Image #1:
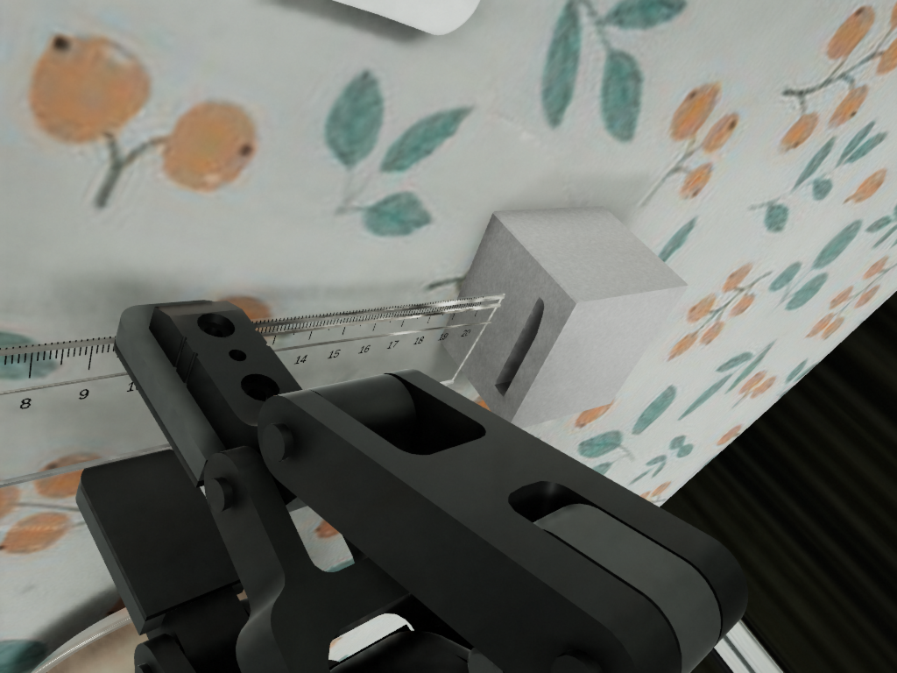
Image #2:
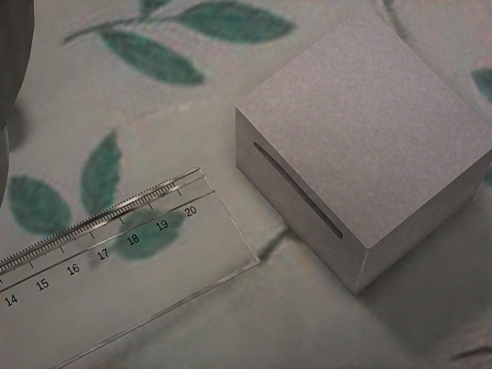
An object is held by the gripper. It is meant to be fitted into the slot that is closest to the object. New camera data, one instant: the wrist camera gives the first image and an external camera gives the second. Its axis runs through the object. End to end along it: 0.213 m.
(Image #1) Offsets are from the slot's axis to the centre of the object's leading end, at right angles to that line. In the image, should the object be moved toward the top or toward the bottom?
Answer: Bottom
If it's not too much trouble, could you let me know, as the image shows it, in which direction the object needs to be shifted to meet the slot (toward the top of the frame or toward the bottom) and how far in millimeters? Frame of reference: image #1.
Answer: Toward the bottom of the frame, 5.4 mm
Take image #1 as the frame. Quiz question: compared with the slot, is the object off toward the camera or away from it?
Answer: Toward it
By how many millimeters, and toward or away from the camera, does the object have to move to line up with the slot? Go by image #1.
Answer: 5.1 mm away from the camera.
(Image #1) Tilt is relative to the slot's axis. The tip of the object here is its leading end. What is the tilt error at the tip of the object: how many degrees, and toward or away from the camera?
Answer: 12° away from the camera
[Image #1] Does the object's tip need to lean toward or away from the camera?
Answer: It needs to lean toward the camera.
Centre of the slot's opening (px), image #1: (520, 349)
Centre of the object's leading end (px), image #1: (478, 340)
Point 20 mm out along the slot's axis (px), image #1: (473, 358)
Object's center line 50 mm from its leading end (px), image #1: (354, 362)
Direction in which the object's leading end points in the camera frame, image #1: [0.68, -0.11, 0.72]
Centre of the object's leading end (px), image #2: (229, 212)
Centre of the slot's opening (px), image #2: (297, 188)
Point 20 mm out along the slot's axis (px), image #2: (247, 227)
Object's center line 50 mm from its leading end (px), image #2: (83, 287)
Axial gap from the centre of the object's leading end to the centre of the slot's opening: 20.7 mm
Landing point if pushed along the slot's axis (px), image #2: (281, 172)
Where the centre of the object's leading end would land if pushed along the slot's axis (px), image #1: (527, 331)
